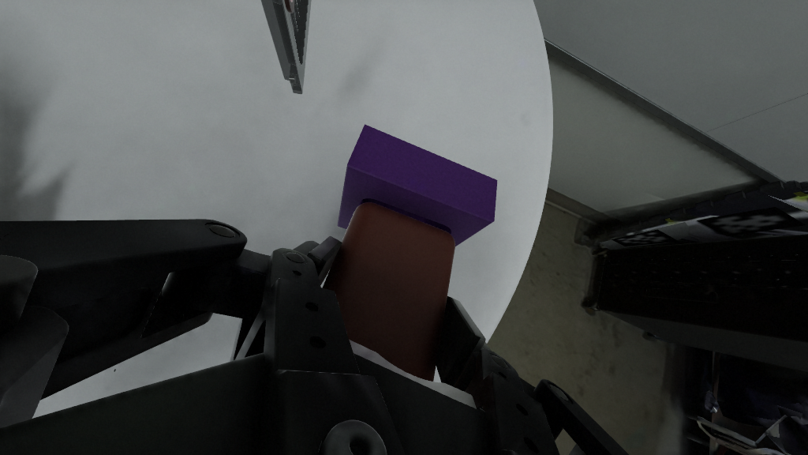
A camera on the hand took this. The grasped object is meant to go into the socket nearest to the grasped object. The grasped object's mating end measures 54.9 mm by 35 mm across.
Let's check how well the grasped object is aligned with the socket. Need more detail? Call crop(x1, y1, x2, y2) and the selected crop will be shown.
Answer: crop(300, 140, 590, 430)
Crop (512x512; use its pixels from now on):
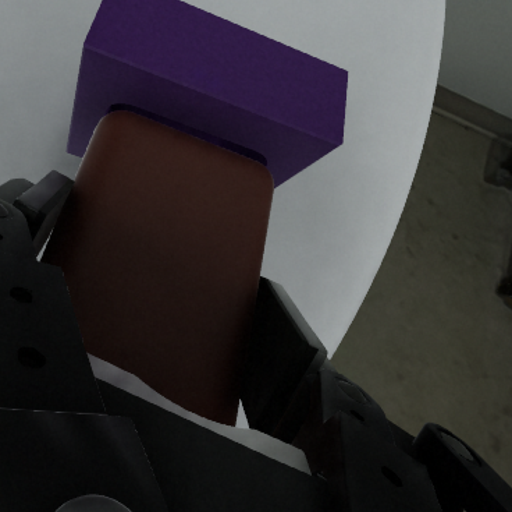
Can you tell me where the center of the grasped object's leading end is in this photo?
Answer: (182, 153)
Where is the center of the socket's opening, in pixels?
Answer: (179, 151)
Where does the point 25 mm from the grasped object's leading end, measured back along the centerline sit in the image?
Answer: (161, 226)
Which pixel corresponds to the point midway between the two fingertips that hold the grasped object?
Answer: (156, 251)
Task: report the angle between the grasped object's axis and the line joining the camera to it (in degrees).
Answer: 60.8
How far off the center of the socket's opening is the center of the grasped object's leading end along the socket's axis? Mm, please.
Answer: 6.6 mm
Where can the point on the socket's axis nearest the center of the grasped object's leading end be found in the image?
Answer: (175, 168)
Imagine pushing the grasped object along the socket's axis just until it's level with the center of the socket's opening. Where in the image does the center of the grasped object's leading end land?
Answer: (187, 135)
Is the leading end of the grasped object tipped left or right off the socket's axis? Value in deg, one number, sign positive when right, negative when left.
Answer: 1.2
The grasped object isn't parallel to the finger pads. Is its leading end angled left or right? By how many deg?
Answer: 7.5° left
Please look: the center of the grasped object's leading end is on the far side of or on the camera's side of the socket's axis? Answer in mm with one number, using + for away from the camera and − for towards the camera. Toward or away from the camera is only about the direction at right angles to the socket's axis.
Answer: -12.1
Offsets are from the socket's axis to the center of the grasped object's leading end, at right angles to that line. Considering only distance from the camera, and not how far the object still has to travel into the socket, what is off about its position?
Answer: It is too close to the camera
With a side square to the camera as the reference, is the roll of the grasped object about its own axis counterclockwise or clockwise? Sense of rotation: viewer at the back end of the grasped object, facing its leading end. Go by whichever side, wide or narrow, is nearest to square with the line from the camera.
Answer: clockwise
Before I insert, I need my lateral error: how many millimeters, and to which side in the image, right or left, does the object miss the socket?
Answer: 1.2 mm, right
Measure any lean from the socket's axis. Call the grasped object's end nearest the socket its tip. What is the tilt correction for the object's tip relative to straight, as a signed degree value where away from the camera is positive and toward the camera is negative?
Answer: -2.3°
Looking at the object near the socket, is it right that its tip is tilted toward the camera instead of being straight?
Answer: No
